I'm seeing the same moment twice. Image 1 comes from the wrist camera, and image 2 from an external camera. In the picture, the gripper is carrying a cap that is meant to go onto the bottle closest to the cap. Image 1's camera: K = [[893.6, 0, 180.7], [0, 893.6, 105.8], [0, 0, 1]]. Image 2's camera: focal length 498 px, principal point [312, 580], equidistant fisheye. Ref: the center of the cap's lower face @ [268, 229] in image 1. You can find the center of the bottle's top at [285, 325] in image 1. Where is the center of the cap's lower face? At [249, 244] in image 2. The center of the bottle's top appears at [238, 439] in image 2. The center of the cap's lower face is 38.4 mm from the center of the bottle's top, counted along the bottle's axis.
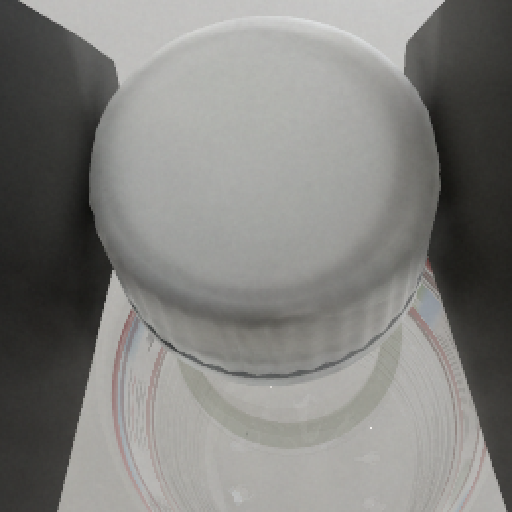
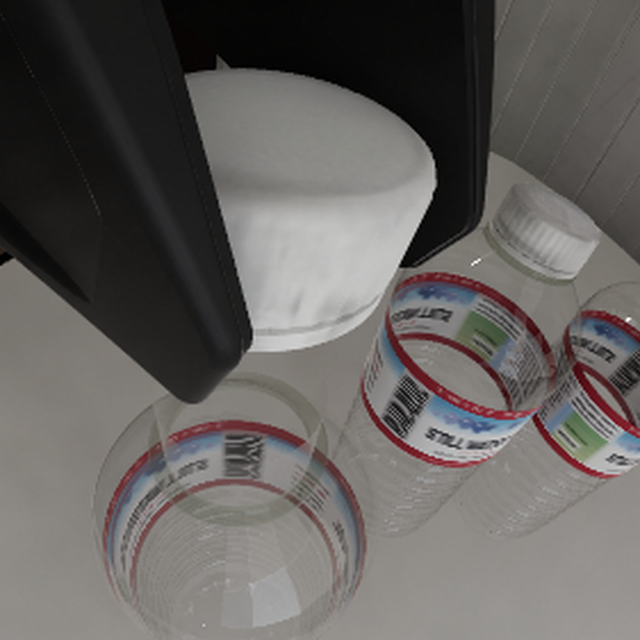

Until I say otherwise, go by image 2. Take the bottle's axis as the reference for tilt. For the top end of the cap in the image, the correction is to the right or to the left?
left
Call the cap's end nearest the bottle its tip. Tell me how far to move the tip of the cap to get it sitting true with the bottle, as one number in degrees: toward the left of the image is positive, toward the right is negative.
-4°
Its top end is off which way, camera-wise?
Toward the camera.
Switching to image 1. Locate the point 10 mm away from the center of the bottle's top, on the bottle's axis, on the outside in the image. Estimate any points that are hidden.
[282, 306]
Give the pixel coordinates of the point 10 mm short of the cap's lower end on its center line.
[262, 178]
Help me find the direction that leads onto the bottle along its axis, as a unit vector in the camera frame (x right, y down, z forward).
[0.14, 0.44, 0.89]
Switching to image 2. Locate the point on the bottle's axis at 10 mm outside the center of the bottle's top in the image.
[239, 403]
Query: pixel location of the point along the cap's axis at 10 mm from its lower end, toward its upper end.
[264, 164]
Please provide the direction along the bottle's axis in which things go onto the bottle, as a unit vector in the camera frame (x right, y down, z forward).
[-0.14, 0.27, 0.95]
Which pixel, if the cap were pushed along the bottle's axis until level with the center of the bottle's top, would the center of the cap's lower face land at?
[239, 438]
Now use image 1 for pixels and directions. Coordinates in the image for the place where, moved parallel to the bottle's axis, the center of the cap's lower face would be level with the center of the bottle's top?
[283, 324]
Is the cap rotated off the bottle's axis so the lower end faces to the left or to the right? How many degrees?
0 degrees
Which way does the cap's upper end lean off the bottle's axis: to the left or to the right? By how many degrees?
0 degrees
